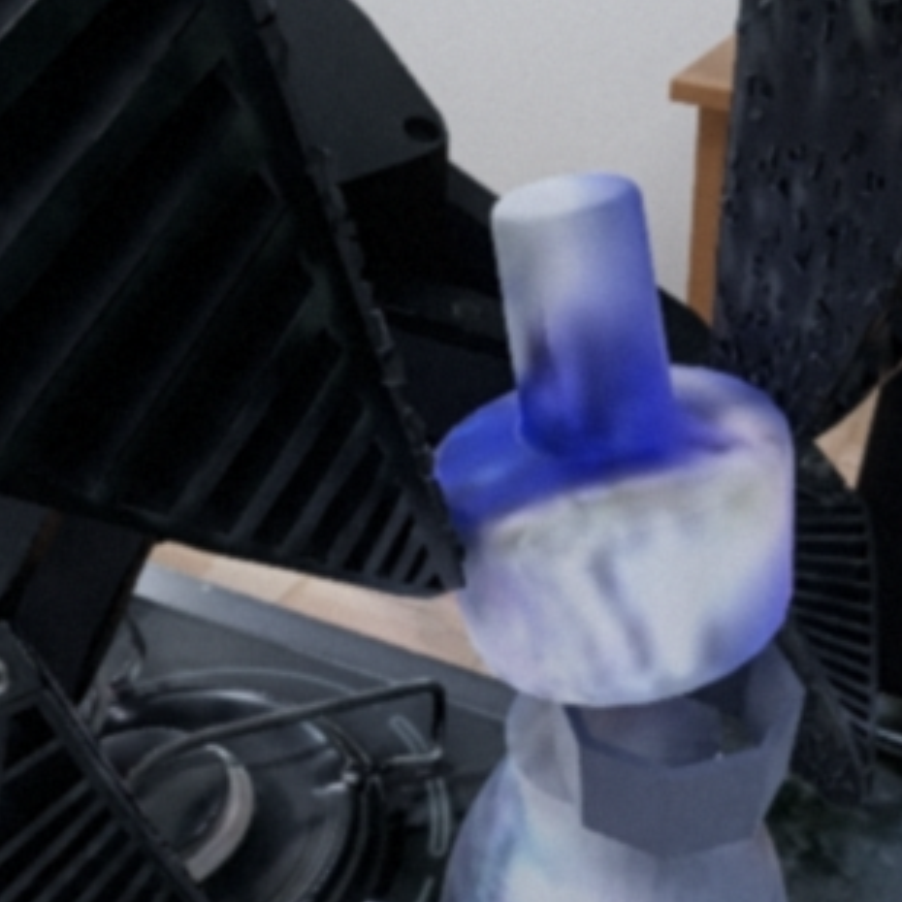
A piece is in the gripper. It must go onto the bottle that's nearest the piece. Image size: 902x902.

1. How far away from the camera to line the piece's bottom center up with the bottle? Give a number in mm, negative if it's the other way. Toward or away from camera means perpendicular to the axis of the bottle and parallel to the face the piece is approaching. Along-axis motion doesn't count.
-3.5
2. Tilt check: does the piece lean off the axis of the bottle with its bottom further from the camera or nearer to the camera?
Nearer
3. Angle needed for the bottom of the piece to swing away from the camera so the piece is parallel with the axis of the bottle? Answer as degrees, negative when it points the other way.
4
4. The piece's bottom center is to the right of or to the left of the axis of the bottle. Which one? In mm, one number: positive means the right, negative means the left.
-5.0
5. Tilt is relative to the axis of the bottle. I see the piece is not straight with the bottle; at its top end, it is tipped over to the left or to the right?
It is tipped to the left.
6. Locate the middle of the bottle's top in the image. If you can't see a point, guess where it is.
(677, 683)
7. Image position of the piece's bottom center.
(628, 603)
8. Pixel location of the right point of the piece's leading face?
(791, 589)
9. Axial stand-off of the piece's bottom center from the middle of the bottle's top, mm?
6.4 mm
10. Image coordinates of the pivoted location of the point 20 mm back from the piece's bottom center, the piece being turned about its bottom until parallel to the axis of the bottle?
(631, 380)
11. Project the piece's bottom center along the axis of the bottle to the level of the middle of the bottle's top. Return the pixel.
(627, 656)
